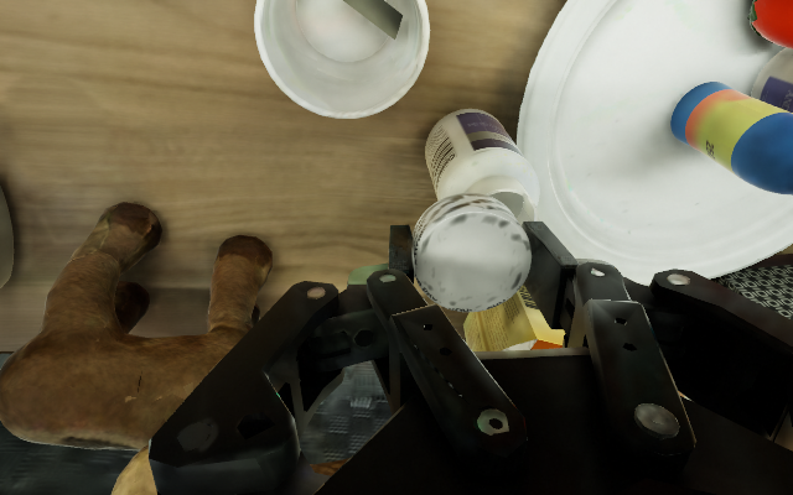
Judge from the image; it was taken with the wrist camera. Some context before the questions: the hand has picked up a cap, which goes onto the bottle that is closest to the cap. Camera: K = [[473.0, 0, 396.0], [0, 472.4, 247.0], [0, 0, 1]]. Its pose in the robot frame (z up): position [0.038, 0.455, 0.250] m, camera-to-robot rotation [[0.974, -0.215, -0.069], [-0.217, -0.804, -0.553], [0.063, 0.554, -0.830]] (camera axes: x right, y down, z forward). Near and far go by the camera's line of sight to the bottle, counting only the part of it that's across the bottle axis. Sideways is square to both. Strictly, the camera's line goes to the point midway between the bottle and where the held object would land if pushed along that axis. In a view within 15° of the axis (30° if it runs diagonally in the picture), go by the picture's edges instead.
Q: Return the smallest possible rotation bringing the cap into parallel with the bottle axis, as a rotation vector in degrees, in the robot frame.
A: [9, 1, 0]
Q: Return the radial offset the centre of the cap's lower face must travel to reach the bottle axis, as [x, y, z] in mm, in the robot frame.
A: [18.6, -13.0, 0.0]
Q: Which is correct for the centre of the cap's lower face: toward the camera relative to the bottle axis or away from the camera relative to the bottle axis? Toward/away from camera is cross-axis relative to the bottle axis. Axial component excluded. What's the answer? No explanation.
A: Toward
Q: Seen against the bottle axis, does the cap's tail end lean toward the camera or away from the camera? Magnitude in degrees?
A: 9 deg toward
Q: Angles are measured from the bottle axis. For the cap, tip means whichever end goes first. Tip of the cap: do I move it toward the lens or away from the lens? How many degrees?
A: Toward the lens, 9°
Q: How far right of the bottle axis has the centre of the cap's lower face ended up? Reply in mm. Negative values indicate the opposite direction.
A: -15.5
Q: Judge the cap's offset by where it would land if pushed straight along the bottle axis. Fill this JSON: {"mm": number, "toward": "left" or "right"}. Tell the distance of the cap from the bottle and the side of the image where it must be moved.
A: {"mm": 15.5, "toward": "right"}
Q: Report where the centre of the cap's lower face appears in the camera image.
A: [465, 241]
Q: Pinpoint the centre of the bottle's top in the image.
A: [501, 222]
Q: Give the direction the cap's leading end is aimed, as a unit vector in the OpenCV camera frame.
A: [-0.02, -0.43, 0.90]
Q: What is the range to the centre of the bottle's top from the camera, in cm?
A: 20.3 cm
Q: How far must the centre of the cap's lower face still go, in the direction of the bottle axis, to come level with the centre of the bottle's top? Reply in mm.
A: 27.2 mm
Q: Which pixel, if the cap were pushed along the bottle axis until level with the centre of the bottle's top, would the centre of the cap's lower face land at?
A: [452, 205]
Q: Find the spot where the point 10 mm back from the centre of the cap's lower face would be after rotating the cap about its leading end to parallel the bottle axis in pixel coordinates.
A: [470, 257]
